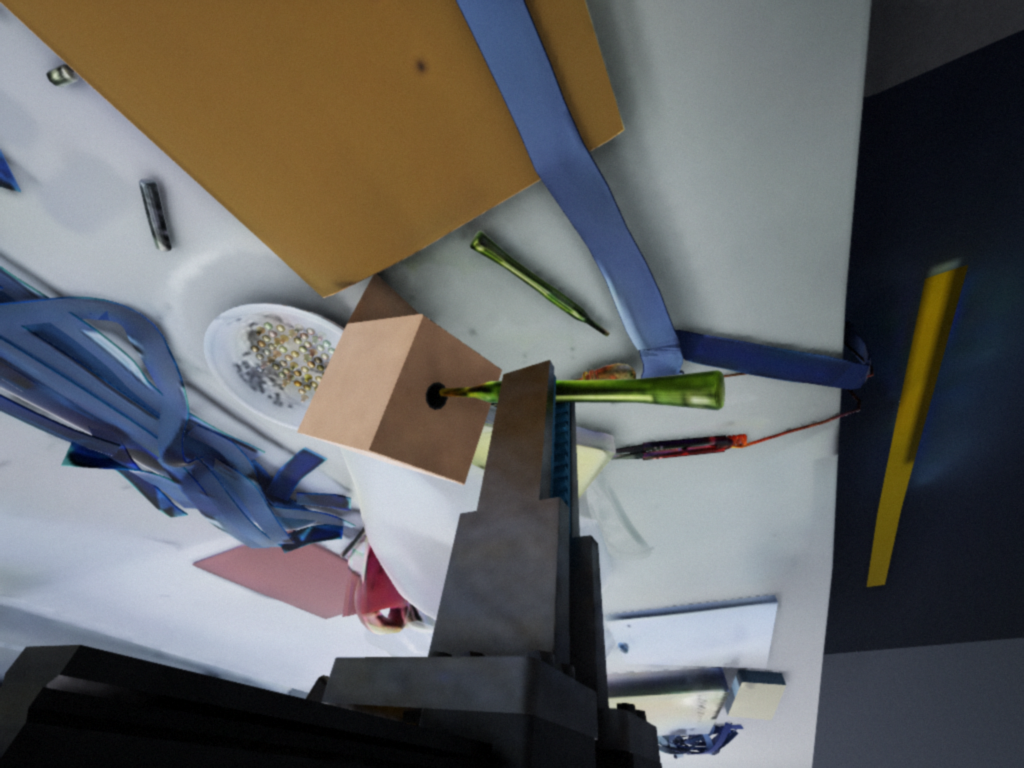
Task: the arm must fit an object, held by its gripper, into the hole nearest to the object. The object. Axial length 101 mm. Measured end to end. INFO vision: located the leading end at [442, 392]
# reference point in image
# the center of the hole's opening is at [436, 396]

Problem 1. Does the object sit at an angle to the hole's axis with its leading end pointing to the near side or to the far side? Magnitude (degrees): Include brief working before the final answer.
If it were straight, the object would be seen about 39° from end-on
It's seen about 45° from end-on
Its tail end leans 45 - 39 = 6° to the far side, so its leading end points to the near side
=> 6° to the near side

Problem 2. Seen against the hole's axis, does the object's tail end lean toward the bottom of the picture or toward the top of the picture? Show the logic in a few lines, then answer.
Leading end at [442, 392]
50 mm back along its center line: [550, 391]
If it were straight, that would be at [541, 399]
The difference has a component of 9.1 px toward the top of the picture
At about 3.08 px/mm, that's 9.1 / 3.08 = 3.0 mm
Its tail end leans asin(3.0 / 50) = 3° that way, so its leading end points toward the bottom of the picture
=> Up
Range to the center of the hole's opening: 17.0 cm
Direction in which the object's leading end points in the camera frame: [-0.81, 0.02, 0.58]
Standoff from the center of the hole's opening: 2.7 mm
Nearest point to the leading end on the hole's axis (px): [441, 396]
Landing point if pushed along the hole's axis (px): [437, 392]
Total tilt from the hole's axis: 7°
